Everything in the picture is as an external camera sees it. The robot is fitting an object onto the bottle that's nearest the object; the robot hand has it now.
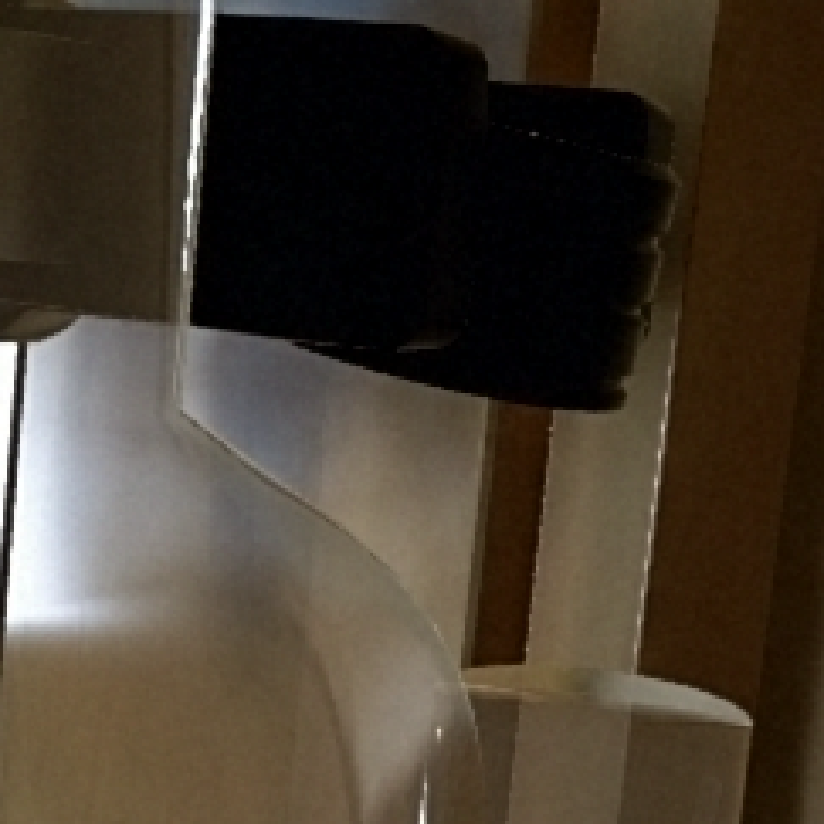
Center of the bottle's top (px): (592, 703)
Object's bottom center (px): (441, 362)
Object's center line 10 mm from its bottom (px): (469, 237)
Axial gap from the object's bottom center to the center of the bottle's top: 24.8 mm
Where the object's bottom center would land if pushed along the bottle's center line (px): (409, 670)
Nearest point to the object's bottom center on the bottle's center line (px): (629, 387)
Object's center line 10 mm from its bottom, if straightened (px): (454, 234)

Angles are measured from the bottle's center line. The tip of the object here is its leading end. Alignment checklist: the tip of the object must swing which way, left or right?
right

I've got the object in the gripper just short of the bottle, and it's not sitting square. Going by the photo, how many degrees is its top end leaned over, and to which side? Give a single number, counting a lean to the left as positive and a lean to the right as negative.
-7°

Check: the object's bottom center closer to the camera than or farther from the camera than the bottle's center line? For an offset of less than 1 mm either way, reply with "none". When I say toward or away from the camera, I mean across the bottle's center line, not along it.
Farther

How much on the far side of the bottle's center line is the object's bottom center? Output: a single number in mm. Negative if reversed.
4.6

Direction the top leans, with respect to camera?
Toward the camera.

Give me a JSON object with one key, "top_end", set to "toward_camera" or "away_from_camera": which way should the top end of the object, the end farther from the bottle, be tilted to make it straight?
{"top_end": "away_from_camera"}
